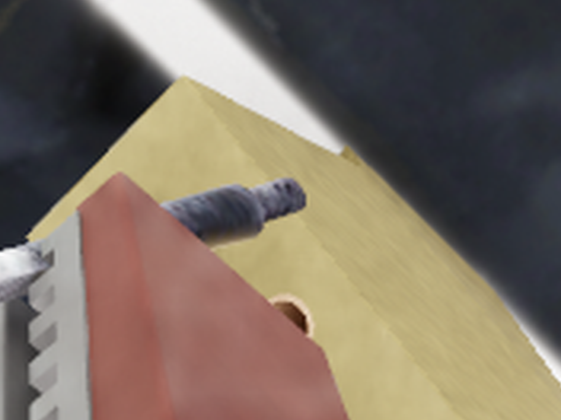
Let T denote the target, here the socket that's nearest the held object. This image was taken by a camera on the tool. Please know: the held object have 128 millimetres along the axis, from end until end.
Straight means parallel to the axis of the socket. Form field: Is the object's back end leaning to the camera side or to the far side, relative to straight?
The back end leans 11° to the camera side.

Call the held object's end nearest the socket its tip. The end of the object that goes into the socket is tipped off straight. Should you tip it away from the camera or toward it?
toward

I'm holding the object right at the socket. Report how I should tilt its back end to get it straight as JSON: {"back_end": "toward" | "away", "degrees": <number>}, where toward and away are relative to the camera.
{"back_end": "away", "degrees": 11}

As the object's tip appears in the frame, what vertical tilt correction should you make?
Tip tilted down

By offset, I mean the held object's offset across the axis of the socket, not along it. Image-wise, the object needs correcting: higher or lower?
Lower

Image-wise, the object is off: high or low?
High

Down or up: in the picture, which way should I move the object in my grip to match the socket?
down
